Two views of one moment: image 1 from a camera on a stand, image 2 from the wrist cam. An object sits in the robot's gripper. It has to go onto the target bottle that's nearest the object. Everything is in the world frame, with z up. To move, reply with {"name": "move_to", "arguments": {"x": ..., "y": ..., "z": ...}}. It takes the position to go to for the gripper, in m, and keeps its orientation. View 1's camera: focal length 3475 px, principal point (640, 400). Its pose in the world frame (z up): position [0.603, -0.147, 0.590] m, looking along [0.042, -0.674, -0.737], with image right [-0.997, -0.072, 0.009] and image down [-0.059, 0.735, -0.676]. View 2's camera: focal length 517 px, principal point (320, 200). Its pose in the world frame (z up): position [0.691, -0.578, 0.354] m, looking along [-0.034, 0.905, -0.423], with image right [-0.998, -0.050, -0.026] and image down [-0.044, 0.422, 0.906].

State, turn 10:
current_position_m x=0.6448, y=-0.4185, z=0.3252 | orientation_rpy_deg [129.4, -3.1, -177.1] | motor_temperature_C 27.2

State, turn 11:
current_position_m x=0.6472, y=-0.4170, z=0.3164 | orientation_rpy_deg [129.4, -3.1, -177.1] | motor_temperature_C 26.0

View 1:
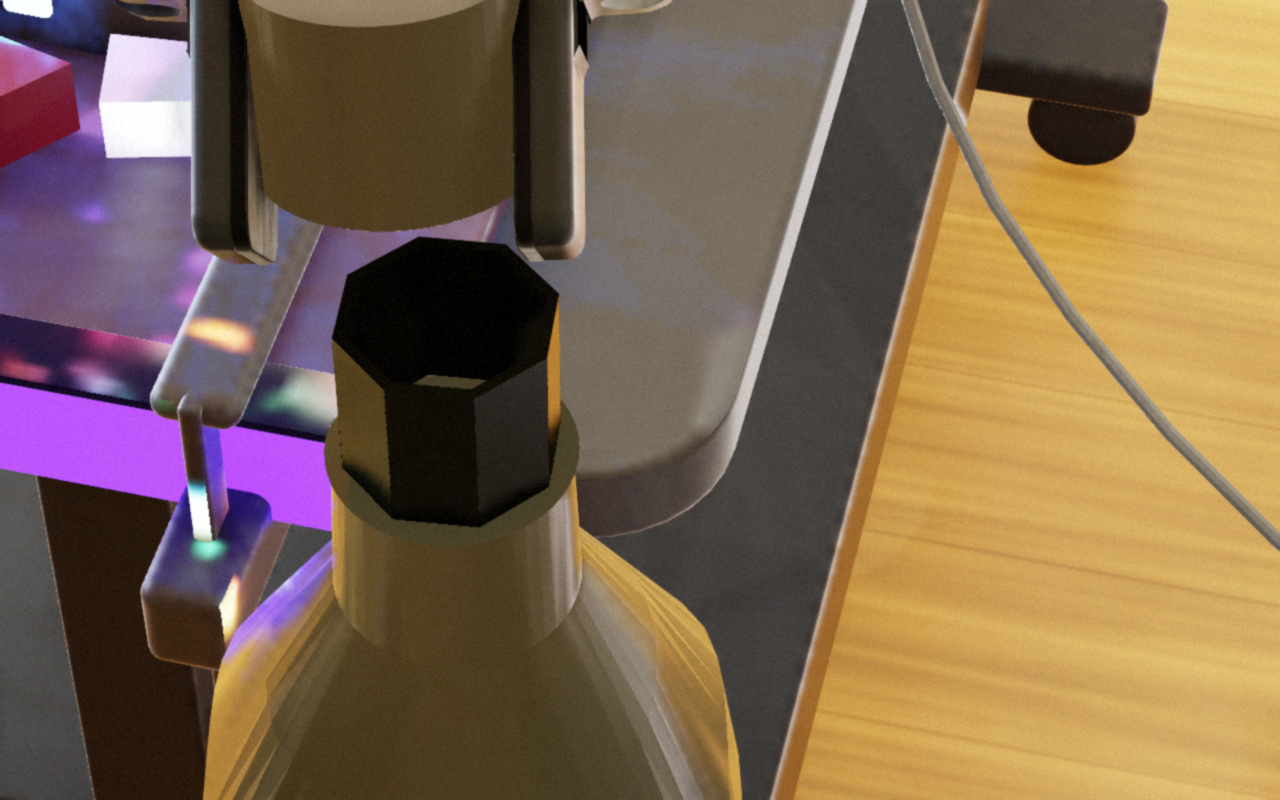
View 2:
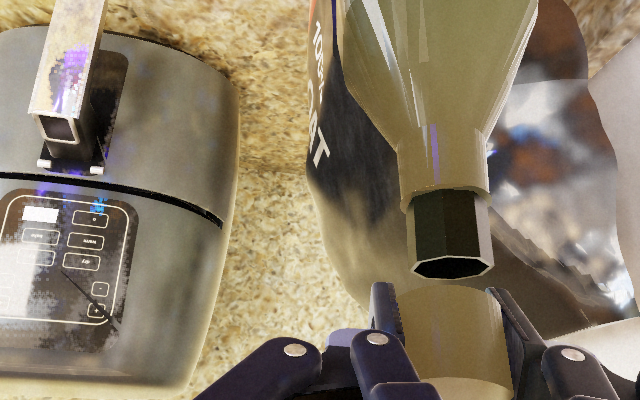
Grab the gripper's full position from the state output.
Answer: x=0.6472, y=-0.4170, z=0.3164
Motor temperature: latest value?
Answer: 26.0 C
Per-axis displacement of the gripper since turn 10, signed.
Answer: x=0.0024, y=0.0015, z=-0.0088
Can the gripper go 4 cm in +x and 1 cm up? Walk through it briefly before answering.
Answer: Now at x=0.6472, y=-0.4170, z=0.3164
Move by x=0.0400, y=0.0000, z=0.0100
x: 0.6472 + 0.0400 = 0.6872
y: -0.4170 + 0.0000 = -0.4170
z: 0.3164 + 0.0100 = 0.3264
Answer: {"name": "move_to", "arguments": {"x": 0.6872, "y": -0.4170, "z": 0.3264}}
